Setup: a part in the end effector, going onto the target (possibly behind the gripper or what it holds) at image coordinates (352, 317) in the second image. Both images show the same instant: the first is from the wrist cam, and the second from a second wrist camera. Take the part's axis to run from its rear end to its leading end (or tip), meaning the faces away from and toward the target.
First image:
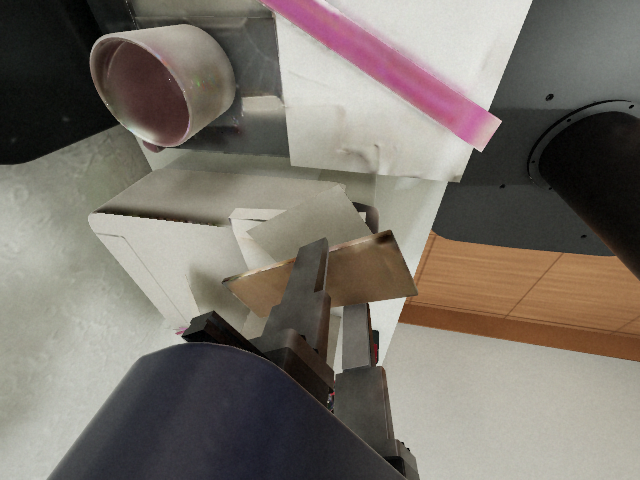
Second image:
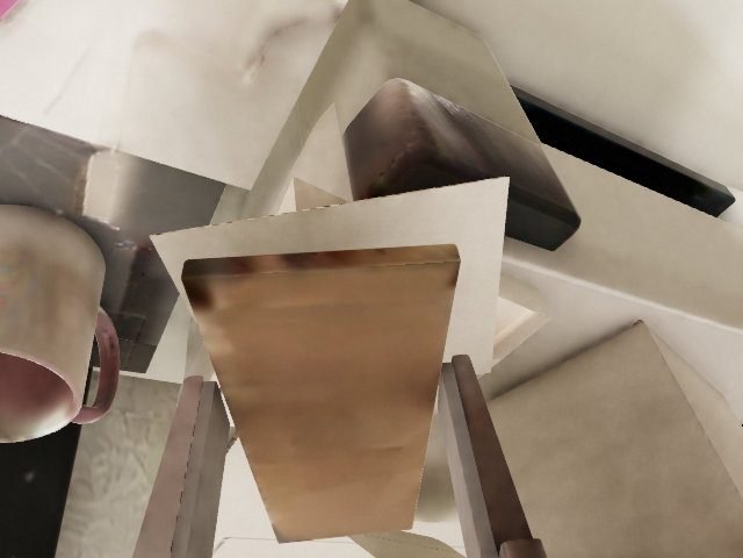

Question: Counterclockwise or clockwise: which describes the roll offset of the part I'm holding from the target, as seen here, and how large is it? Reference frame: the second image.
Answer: Clockwise, 5°.
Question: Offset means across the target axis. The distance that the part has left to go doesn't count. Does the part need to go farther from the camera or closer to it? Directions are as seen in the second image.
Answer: Farther from the camera, by 5.6 mm.
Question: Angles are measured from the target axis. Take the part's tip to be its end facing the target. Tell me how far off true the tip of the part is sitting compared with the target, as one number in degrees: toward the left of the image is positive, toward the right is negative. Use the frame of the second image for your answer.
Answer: -3°
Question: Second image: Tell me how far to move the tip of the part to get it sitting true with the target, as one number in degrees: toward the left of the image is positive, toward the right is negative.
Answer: 3°
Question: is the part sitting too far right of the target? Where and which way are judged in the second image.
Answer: no
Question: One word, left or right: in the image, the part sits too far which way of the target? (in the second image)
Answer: left
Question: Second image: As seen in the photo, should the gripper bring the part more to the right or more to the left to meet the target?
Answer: It should bring it more to the right.
